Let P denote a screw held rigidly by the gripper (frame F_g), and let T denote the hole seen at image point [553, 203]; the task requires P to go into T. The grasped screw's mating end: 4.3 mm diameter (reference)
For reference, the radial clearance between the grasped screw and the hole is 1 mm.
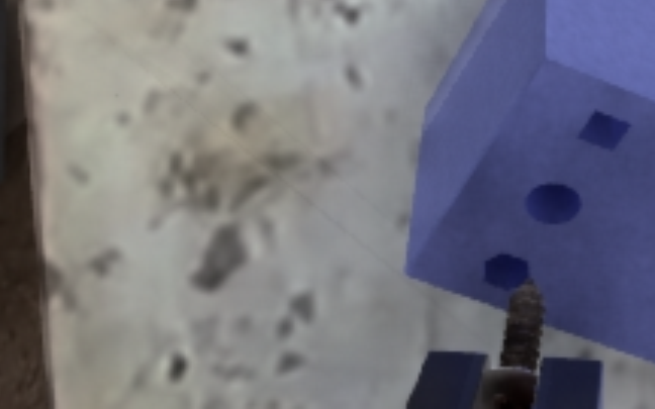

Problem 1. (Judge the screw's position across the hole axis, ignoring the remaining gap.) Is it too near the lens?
No
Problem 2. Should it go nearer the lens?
Yes
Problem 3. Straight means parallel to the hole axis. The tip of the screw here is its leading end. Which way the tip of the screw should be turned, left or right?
It should be turned to the left.
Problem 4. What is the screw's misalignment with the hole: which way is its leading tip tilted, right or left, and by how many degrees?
Right, 6 degrees
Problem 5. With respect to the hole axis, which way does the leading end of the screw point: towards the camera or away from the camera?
towards
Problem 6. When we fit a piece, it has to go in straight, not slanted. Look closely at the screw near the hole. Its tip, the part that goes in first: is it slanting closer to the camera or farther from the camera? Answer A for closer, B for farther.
A
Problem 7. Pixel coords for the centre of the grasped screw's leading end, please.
[529, 281]
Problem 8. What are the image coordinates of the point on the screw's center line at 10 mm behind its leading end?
[518, 357]
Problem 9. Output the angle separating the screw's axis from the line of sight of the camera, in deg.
54
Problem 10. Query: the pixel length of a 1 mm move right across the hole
8.7
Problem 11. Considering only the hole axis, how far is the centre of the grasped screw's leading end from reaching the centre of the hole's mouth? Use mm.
3 mm
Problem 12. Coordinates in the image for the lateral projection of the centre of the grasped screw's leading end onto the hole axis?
[553, 224]
